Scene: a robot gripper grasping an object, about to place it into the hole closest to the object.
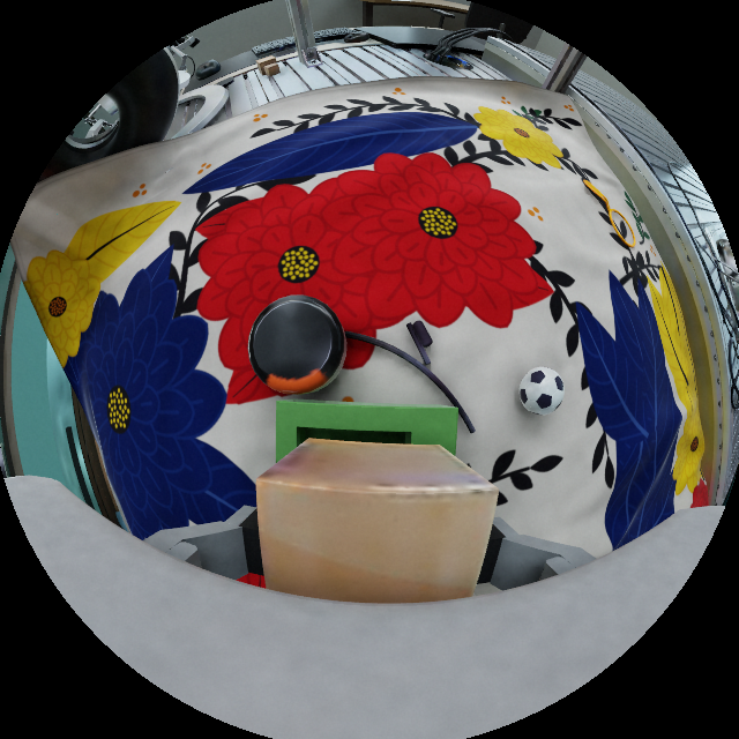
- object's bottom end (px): [370, 503]
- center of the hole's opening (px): [351, 485]
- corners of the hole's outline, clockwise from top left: [296, 426], [411, 431], [404, 533], [298, 527]
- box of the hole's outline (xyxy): [296, 426, 411, 533]
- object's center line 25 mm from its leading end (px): [371, 530]
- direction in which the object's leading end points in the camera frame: [0.00, 0.08, 1.00]
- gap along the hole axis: 26.9 mm
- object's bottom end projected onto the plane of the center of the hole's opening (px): [370, 484]
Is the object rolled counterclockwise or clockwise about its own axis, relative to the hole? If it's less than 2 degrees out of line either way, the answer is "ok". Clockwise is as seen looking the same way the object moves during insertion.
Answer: ok
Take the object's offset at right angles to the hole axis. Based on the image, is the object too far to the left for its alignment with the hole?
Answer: No
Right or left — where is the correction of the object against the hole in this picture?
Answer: Left
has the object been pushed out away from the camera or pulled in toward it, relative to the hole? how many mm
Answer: pulled in toward the camera, 1.1 mm
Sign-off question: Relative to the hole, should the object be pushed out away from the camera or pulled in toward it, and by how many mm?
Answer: Out away from the camera, 1.1 mm
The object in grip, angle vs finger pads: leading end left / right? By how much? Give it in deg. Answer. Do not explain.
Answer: left, 0.4 degrees
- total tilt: 0.6 degrees
